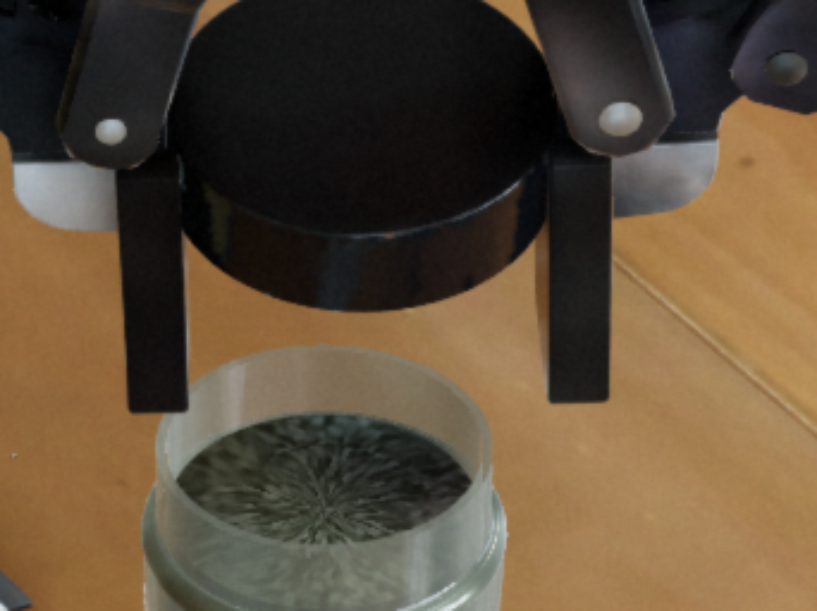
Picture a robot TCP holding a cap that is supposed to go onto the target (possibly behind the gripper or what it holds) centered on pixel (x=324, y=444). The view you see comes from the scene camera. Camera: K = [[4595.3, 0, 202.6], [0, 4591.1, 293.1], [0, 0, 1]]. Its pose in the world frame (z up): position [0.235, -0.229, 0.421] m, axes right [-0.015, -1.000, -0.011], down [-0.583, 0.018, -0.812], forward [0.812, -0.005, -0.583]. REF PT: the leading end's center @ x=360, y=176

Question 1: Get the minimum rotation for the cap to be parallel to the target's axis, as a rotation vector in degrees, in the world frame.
[0, 9, 0]
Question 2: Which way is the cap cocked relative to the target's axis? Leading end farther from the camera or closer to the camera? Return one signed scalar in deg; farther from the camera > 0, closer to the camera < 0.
9
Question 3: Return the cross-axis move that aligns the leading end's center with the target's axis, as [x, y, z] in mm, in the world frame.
[-5.5, 4.2, 0.0]
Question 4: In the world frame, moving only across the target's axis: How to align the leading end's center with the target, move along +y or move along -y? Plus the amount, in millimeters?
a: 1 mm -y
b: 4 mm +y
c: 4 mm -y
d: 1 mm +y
b
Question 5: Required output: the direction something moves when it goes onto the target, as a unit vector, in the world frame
[0.00, 0.00, -1.00]
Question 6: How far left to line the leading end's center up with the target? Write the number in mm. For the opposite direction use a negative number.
4
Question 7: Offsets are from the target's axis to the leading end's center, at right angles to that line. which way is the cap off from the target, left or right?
right
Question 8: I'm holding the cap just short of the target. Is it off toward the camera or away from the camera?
It's off away from the camera.
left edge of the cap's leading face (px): x=166, y=174
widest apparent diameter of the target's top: 337 px
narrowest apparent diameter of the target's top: 204 px
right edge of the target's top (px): x=495, y=446
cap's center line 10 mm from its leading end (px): x=361, y=112
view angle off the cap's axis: 46°
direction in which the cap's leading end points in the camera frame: [0.02, 0.71, 0.71]
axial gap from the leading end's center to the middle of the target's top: 35 mm
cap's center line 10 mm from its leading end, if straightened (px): x=361, y=103
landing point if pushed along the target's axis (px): x=358, y=415
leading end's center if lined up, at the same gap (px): x=325, y=204
